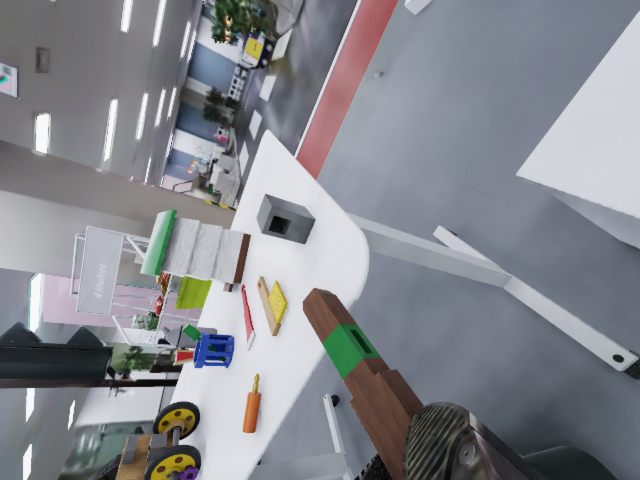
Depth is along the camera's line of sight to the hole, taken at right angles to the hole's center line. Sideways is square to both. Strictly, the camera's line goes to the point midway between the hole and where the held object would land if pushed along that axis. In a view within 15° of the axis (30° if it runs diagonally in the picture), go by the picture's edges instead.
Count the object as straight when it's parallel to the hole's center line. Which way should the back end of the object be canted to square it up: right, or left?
It should be canted left.

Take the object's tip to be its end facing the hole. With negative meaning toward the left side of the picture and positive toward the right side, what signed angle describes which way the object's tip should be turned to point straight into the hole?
+5°

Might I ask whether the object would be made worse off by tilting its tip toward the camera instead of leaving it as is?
Yes

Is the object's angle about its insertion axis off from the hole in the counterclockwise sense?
No.
